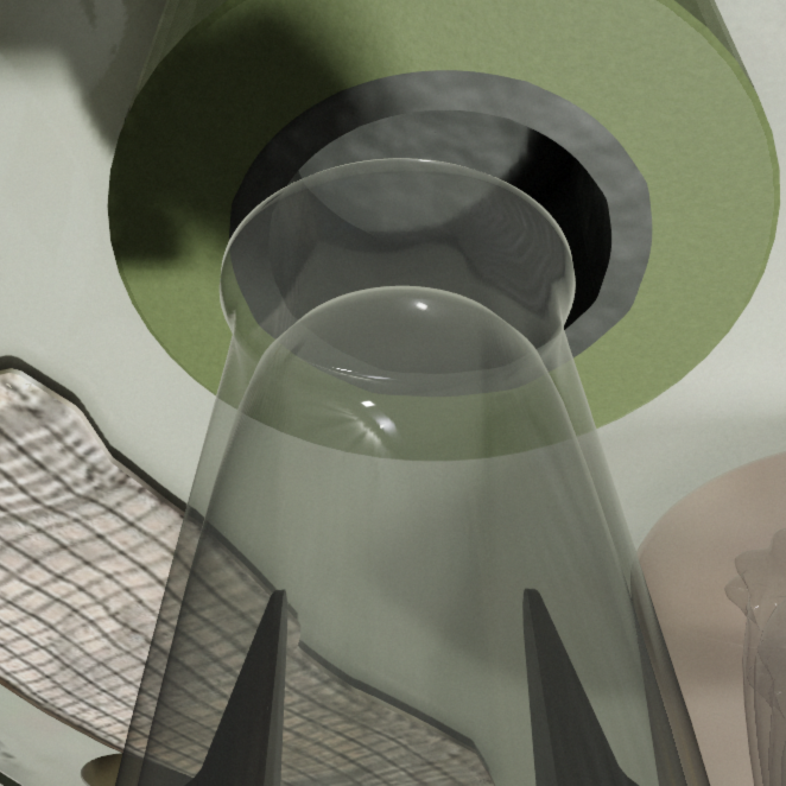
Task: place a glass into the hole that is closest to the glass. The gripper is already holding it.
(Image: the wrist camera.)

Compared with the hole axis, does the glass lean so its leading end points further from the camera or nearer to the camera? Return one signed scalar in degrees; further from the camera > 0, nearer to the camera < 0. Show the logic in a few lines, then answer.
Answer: If it were straight, the glass would be seen about 41° from end-on
It's seen about 49° from end-on
Its rear end leans 49 - 41 = 8° further from the camera, so its leading end points nearer to the camera
Answer: -8
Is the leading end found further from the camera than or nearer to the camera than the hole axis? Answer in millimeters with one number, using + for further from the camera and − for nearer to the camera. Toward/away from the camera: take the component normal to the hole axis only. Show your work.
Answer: Leading end at (396, 278), hole at (439, 258)
Gap along the axis ≈ 11.4 mm
Pushed straight in, it lands at (397, 234)
Its miss has a component of 24.5 px nearer to the camera
Scale that way ≈ 4.44 px/mm
Offset = 24.5 / 4.44 = 5.5 mm
Answer: -5.5
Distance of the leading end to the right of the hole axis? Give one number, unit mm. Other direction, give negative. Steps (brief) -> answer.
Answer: Leading end at (396, 278), hole at (439, 258)
Gap along the axis ≈ 11.4 mm
Pushed straight in, it lands at (397, 234)
Its miss has a component of 41.9 px to the left
Scale that way ≈ 5.76 px/mm
Offset = 41.9 / 5.76 = 7.3 mm
Answer: -7.3
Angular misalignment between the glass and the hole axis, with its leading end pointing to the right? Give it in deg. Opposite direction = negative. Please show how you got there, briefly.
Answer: Leading end at (396, 278)
50 mm back along its center line: (403, 561)
If it were straight, that would be at (394, 534)
The difference has a component of 7.8 px to the right
At about 7.58 px/mm, that's 7.8 / 7.58 = 1.0 mm
Its rear end leans asin(1.0 / 50) = 1° that way, so its leading end points to the left
Answer: -1
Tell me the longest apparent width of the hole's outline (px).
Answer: 343
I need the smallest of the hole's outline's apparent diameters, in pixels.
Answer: 262
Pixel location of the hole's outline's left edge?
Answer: (267, 261)
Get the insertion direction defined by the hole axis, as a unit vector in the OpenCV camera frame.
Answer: [0.02, -0.70, 0.71]
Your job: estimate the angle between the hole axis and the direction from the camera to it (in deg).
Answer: 40
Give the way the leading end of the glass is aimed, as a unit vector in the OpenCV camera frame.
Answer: [-0.01, -0.79, 0.61]
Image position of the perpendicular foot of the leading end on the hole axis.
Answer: (441, 302)
